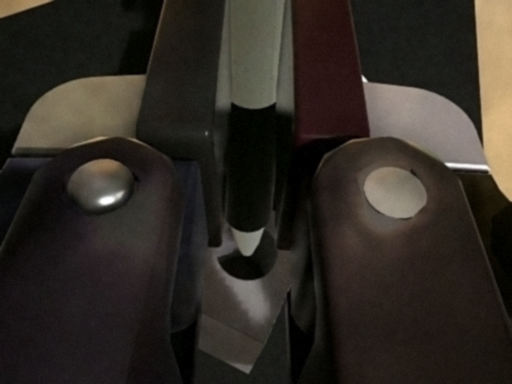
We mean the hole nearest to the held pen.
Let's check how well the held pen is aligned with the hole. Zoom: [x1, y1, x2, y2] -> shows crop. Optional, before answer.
[160, 130, 330, 300]
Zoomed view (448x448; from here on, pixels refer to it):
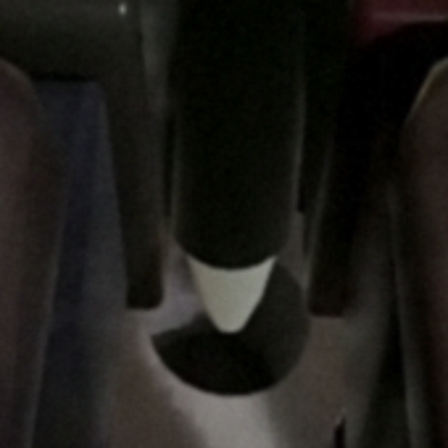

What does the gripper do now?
Tilt the held pen's rear end 6 deg right and 4 deg closer to the camera, pivoting on its leading end. Then push it straight in.

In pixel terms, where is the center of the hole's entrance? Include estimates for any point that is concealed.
(229, 318)

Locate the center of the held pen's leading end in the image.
(229, 316)

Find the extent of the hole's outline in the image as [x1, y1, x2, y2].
[146, 245, 310, 396]

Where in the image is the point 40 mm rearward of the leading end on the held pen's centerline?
(237, 49)

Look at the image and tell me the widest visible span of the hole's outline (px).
165 px

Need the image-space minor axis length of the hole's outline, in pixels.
150 px

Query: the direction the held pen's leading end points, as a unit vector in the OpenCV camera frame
[-0.03, 0.60, 0.80]

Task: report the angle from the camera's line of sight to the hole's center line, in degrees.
25 deg

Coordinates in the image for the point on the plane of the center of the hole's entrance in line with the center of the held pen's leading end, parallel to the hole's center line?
(228, 320)
